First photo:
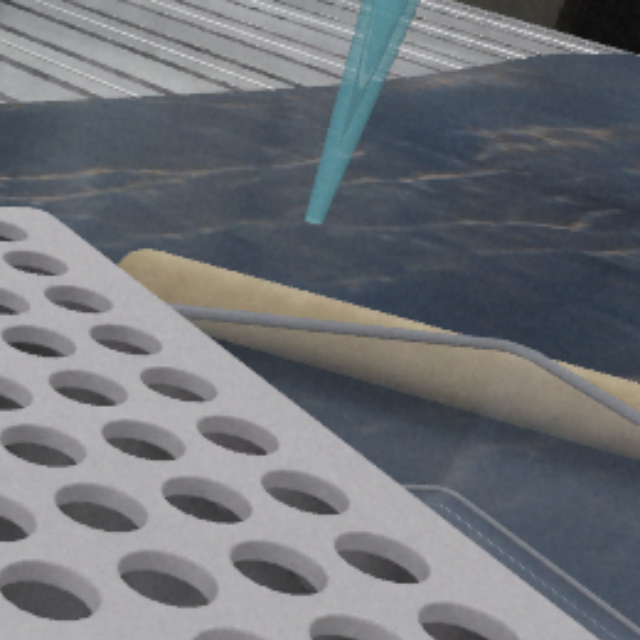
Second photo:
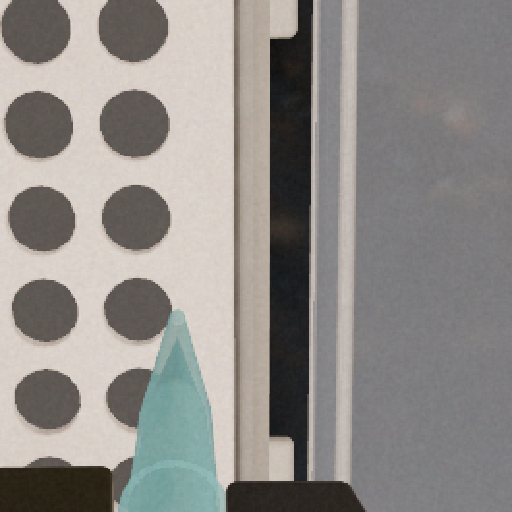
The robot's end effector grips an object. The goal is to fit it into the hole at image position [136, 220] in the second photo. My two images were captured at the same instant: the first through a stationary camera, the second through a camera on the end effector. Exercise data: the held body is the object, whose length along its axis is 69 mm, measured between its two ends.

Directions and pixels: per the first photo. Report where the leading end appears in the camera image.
(313, 221)
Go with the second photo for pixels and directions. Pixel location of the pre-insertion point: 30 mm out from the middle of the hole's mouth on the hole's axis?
(129, 279)
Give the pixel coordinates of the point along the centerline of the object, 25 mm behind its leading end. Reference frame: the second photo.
(176, 392)
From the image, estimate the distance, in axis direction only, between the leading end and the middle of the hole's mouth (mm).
19.6
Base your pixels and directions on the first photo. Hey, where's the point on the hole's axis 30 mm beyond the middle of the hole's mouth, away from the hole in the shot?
(266, 85)
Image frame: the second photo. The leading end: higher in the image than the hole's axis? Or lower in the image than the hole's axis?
Lower
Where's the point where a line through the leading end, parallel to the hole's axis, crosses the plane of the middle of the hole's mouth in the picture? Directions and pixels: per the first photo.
(251, 411)
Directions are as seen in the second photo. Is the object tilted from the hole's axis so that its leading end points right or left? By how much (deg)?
0°
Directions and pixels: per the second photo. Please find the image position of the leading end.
(177, 317)
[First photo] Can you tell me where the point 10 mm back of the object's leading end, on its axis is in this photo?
(350, 113)
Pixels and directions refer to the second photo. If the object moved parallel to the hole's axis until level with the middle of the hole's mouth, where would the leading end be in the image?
(177, 275)
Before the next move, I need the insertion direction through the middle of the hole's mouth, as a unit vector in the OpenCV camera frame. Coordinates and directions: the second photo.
[0.01, -0.29, 0.96]
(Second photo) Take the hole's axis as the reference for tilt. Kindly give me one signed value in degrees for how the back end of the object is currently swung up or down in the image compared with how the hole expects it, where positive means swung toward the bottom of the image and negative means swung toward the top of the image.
+2°
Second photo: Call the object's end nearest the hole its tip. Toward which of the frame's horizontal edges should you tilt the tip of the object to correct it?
Toward the bottom edge
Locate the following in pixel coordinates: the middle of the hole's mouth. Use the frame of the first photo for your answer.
(178, 383)
